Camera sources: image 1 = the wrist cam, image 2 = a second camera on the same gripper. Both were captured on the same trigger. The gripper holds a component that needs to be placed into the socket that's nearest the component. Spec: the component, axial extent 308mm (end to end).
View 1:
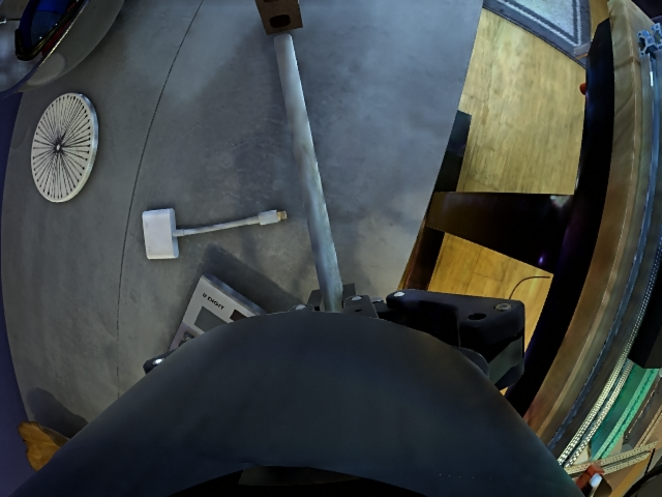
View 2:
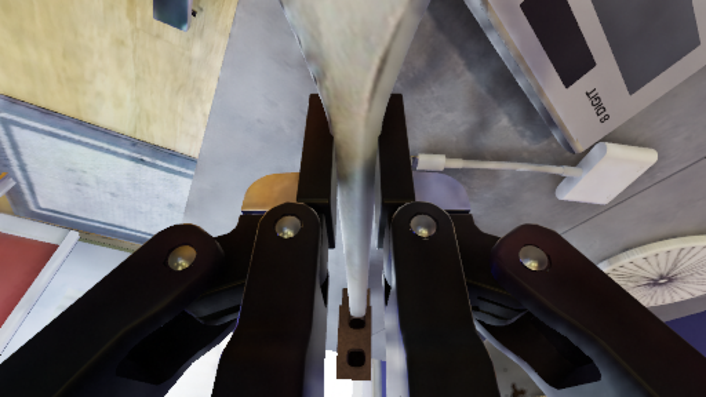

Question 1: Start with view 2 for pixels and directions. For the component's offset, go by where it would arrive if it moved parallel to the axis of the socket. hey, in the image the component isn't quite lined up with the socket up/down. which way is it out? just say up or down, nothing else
up
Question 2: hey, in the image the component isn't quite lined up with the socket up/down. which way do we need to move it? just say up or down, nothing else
down
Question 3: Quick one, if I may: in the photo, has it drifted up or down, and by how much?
Up, 5 mm
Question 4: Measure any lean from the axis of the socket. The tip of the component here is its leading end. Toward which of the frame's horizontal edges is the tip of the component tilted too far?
Toward the bottom edge
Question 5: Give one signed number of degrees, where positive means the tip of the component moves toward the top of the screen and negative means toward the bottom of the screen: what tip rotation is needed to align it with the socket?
6
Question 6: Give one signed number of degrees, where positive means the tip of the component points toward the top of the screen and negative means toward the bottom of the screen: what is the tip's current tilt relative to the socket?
-6
